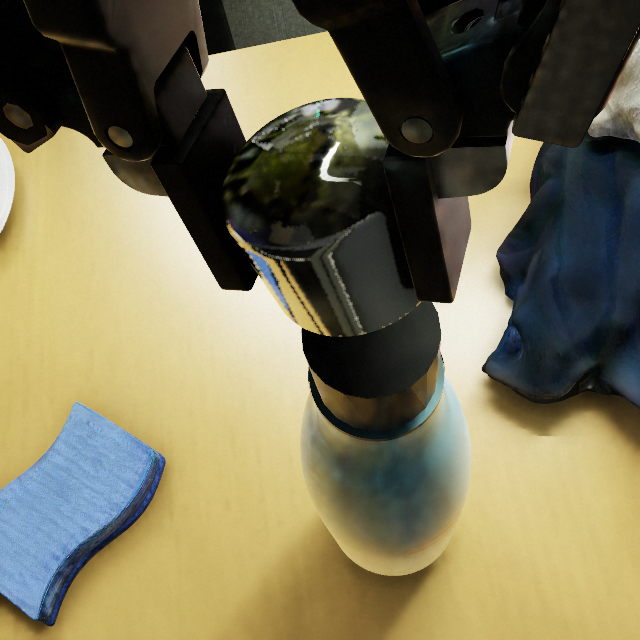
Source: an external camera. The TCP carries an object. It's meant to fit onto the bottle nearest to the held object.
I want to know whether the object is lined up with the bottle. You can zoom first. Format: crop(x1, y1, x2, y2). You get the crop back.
crop(170, 90, 540, 460)
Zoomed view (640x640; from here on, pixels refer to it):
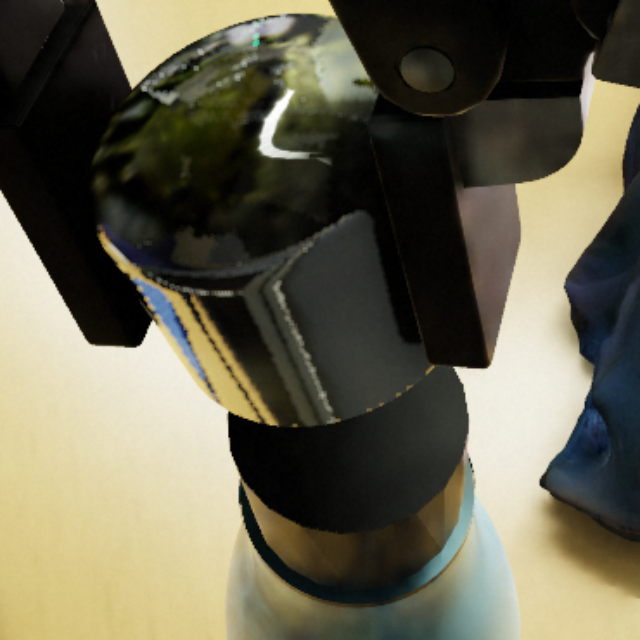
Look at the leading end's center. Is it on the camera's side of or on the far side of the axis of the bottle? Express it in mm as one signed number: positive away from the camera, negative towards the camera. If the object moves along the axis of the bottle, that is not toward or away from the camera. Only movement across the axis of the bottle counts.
7.9
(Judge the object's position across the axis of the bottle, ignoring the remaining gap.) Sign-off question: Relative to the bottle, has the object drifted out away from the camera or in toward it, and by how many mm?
Out away from the camera, 7.9 mm
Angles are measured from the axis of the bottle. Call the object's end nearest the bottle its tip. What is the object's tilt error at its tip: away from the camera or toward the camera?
The tip is off by 9° toward the camera.
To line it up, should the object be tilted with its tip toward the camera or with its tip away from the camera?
Tilt it 9° with its tip away from the camera.
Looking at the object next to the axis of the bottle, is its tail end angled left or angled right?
Left
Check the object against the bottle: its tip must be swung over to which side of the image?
Left
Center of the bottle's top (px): [346, 417]
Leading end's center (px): [322, 295]
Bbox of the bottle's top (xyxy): [227, 310, 468, 532]
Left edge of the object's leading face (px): [178, 333]
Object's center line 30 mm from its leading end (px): [243, 133]
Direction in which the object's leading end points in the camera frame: [0.32, 0.51, 0.80]
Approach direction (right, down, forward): [0.11, 0.41, 0.91]
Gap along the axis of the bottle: 21.3 mm
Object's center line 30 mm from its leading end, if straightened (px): [304, 157]
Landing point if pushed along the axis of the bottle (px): [332, 367]
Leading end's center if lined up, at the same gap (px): [338, 349]
